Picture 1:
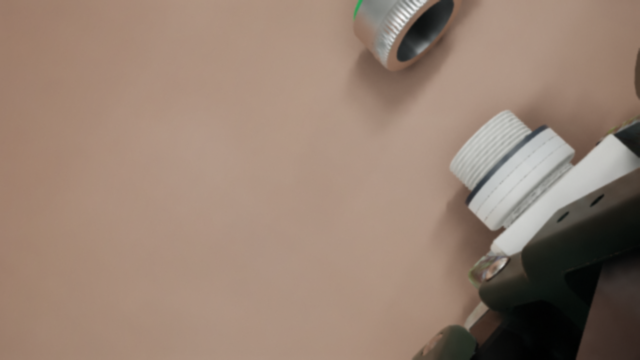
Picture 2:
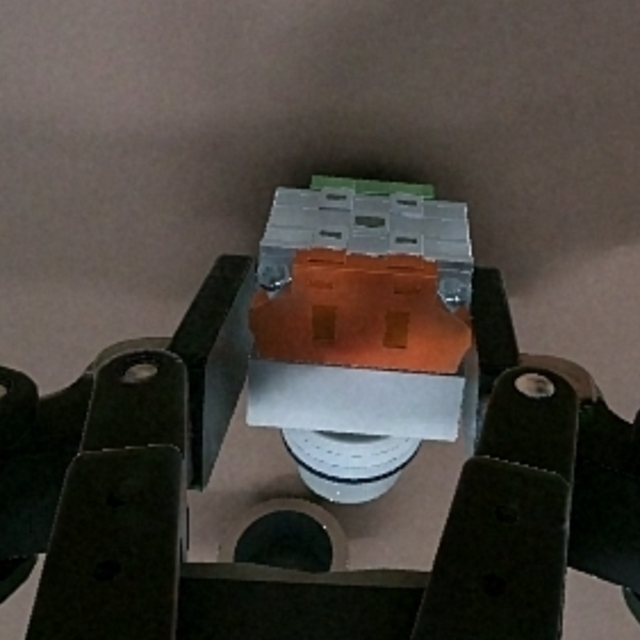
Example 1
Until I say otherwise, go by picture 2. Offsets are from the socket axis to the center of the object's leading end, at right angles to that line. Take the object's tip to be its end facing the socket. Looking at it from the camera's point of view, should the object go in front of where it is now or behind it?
behind

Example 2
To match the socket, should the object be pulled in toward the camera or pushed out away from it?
Pushed out

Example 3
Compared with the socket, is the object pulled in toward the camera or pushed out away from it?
Pulled in

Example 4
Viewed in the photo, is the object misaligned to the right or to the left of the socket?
Right

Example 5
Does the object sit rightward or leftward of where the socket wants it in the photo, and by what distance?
Rightward, 12.5 mm
